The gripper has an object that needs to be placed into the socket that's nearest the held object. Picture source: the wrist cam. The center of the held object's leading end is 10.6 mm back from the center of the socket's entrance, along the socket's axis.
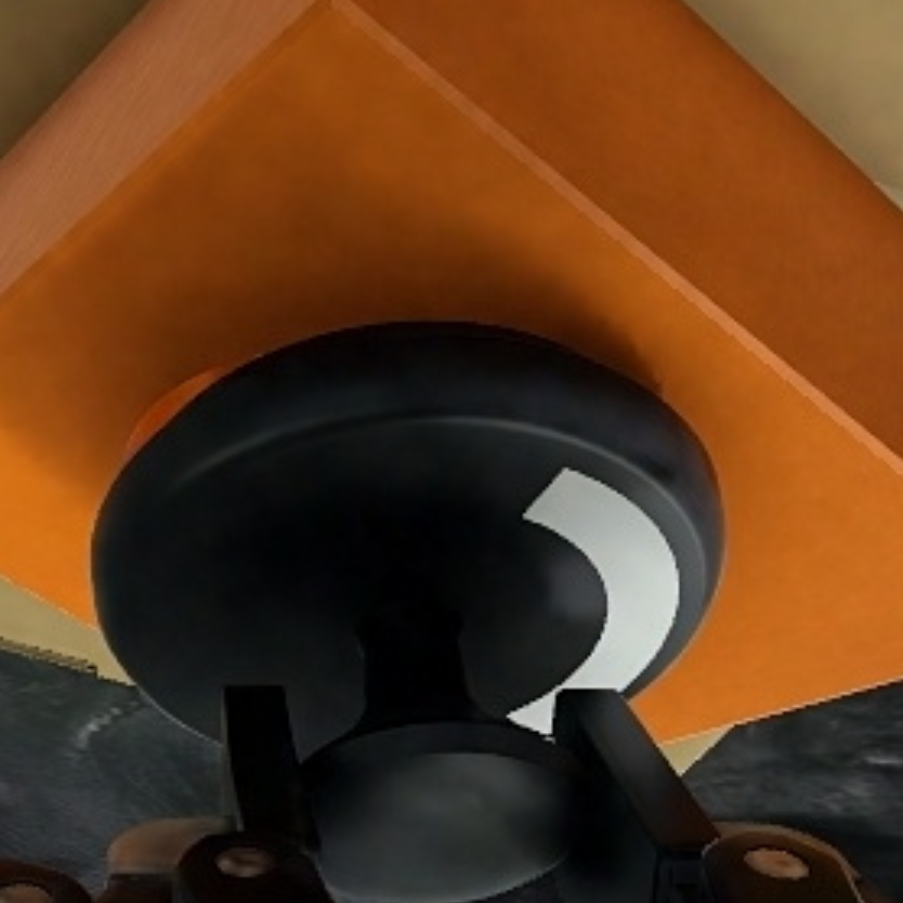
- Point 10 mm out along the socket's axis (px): [376, 591]
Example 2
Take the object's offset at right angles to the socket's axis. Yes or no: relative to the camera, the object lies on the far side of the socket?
No
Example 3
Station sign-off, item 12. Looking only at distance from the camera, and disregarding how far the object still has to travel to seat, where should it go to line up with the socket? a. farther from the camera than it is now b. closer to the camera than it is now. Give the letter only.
a
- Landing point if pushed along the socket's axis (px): [406, 455]
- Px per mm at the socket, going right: 7.2
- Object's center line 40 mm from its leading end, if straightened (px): [342, 813]
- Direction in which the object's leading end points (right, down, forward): [0.00, -0.76, 0.64]
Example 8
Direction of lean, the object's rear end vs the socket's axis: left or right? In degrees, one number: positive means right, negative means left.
13
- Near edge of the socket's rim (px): [419, 352]
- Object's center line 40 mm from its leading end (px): [430, 802]
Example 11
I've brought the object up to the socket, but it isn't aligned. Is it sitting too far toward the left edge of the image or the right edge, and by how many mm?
The right edge, 0.8 mm
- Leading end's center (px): [394, 522]
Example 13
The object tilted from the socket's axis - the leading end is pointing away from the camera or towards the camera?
Away
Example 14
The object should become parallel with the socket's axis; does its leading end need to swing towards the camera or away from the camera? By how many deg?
Towards, 7°
